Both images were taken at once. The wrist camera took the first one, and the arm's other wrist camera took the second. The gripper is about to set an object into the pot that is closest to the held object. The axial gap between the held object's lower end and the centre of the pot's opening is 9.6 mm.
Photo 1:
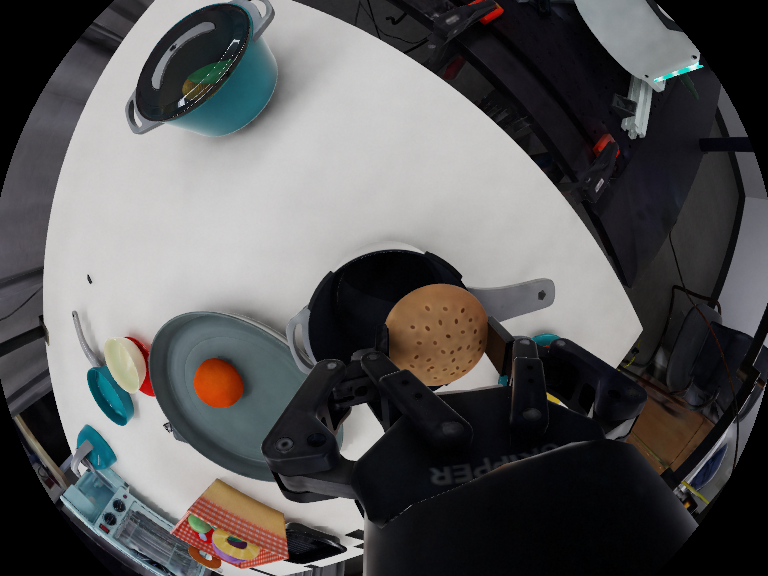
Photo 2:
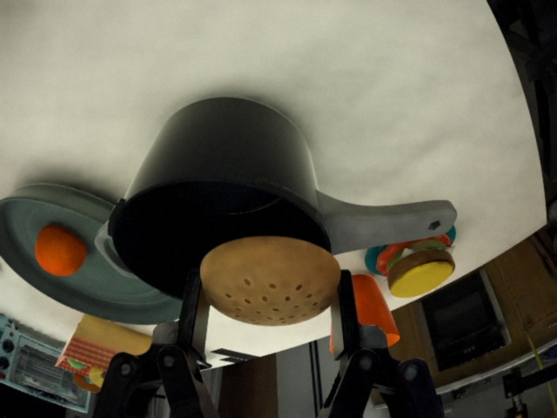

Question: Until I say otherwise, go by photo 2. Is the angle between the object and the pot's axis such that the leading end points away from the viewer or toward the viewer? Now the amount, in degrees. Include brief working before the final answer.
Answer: If it were straight, the object would be seen about 60° from end-on
It's seen about 63° from end-on
Its tail end leans 63 - 60 = 3° away from the viewer, so its leading end points toward the viewer
Answer: Toward, 3°
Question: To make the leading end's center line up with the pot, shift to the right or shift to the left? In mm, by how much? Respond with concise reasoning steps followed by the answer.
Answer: Leading end at [270, 275], pot at [219, 262]
Gap along the axis ≈ 9.6 mm
Pushed straight in, it lands at [269, 258]
Its miss has a component of 50.7 px to the right
Scale that way ≈ 1.99 px/mm
Offset = 50.7 / 1.99 = 25.5 mm
Answer: Left, 25.5 mm
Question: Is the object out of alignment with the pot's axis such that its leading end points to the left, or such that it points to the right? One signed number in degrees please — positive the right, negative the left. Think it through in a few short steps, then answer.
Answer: Leading end at [270, 275]
20 mm back along its center line: [268, 314]
If it were straight, that would be at [270, 313]
The difference has a component of 2.6 px to the left
At about 2.25 px/mm, that's 2.6 / 2.25 = 1.2 mm
Its tail end leans asin(1.2 / 20) = 3° that way, so its leading end points to the right
Answer: 3
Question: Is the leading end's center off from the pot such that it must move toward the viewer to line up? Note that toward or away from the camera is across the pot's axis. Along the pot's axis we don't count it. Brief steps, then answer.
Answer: Photo 2: leading end at [270, 275], pot at [219, 262]
Photo 1: leading end at [435, 334], pot at [393, 335]
Let g be the gap along the axis, d the offset away from photo 2's camera, and s the offset to the right in photo 2
s ≈ 25.5 mm
In photo 2 it looks 3.8 mm out along the axis: 0.85 g + 0.52 d - 0.05 s = 3.8
In photo 1 it looks 3.9 mm out along the axis: 0.44 g + 0.88 d + 0.19 s = 3.9
Solving: g = 9.5 mm, d = -5.8 mm
Answer: No
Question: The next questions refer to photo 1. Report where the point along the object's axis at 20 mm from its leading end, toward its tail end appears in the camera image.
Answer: [441, 351]
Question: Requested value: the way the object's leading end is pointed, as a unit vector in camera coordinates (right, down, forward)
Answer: [0.02, -0.30, 0.95]
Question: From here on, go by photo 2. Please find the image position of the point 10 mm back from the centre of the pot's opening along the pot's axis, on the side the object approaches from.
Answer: [217, 279]
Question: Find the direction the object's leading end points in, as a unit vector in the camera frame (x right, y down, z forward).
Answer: [0.03, -0.76, 0.65]
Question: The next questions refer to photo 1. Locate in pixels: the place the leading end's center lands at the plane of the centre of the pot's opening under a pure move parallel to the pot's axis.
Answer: [432, 328]
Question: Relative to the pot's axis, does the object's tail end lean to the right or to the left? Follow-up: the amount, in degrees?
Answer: Left, 4°
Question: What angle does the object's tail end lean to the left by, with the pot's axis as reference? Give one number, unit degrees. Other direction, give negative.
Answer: 4
